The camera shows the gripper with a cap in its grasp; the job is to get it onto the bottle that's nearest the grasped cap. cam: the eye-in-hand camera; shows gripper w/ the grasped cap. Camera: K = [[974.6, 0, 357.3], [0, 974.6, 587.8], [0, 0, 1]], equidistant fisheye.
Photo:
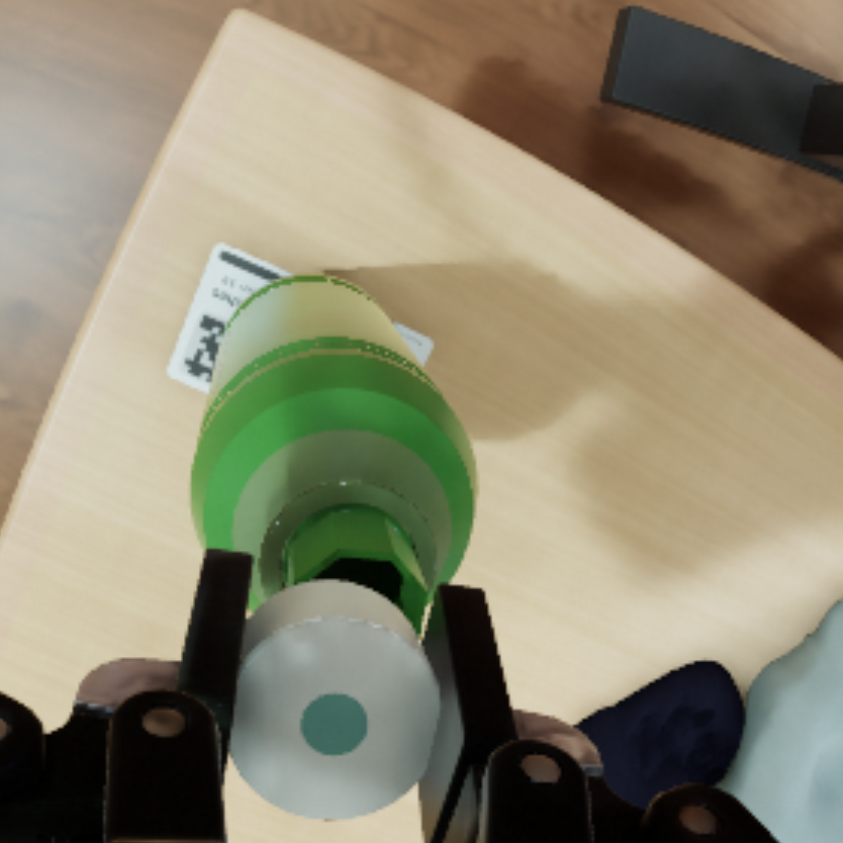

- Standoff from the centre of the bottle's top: 18.7 mm
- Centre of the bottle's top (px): [358, 612]
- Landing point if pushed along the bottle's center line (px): [319, 617]
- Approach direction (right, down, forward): [-0.09, -0.43, 0.90]
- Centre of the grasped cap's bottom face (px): [326, 673]
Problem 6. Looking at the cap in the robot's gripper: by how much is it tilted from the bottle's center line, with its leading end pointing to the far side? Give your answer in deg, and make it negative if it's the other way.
+11
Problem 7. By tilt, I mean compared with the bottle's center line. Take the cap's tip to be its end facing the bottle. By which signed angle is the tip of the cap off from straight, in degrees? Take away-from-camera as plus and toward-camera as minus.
+11°
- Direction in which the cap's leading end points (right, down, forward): [-0.08, -0.25, 0.96]
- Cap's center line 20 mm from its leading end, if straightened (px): [335, 747]
